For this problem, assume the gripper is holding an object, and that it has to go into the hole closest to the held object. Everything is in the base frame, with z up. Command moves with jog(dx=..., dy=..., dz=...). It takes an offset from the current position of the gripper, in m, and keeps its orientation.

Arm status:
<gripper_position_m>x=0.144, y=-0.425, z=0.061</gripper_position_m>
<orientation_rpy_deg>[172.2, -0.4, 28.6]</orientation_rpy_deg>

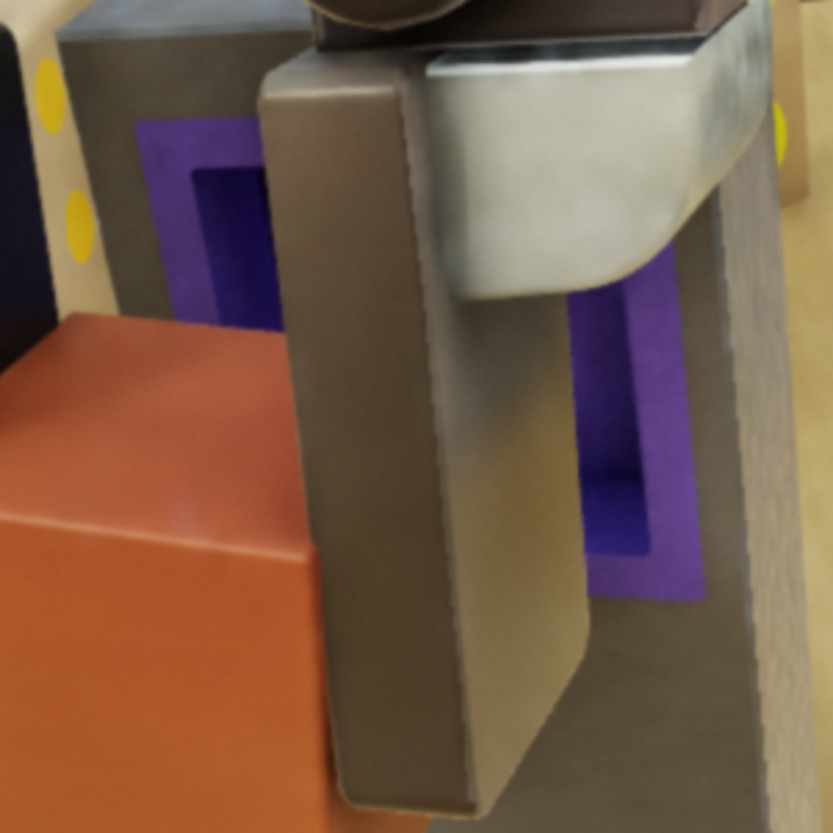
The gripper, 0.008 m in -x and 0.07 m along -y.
jog(dx=-0.008, dy=-0.070, dz=0.000)
